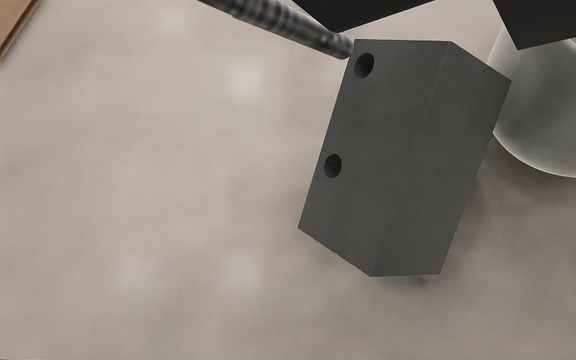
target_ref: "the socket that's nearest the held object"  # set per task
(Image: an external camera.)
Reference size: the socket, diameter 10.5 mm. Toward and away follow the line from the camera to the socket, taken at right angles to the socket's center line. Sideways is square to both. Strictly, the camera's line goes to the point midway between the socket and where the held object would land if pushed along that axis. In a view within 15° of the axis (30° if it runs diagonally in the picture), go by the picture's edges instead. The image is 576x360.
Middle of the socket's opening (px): [363, 65]
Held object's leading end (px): [347, 50]
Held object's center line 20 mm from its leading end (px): [307, 31]
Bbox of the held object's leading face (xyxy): [339, 39, 355, 61]
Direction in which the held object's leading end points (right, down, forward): [0.80, 0.13, 0.58]
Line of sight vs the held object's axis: 52°
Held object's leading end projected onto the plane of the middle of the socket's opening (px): [366, 59]
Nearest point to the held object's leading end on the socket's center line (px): [344, 56]
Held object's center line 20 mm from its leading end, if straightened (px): [308, 31]
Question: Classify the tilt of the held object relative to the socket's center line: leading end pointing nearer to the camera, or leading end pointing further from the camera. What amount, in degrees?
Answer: Nearer, 2°
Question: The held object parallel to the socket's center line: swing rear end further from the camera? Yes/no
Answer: No
